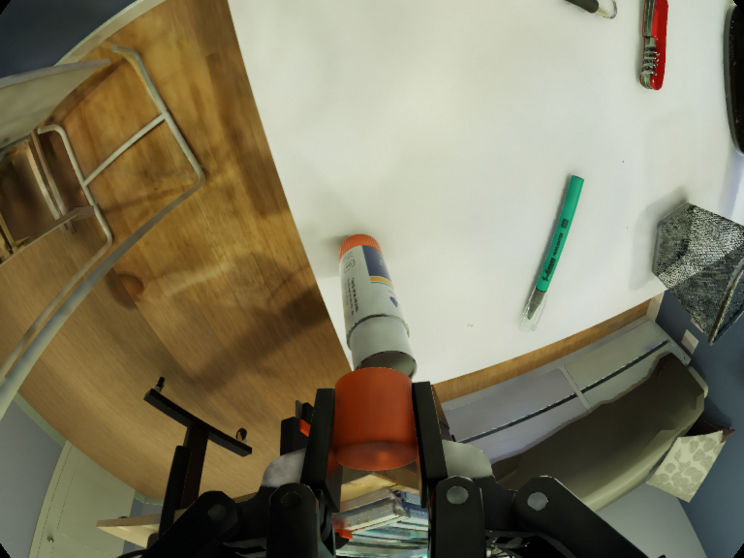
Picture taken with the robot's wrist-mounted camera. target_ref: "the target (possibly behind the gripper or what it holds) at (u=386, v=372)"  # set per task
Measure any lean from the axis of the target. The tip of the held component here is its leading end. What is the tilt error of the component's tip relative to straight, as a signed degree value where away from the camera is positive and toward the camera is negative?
-4°

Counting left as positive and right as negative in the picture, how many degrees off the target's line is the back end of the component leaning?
7°

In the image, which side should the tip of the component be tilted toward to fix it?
Left

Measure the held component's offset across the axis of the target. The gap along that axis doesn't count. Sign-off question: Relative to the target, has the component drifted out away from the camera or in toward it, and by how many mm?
In toward the camera, 4 mm

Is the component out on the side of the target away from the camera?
No

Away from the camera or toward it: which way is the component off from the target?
toward

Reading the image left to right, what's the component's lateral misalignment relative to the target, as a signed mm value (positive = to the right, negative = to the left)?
-5 mm
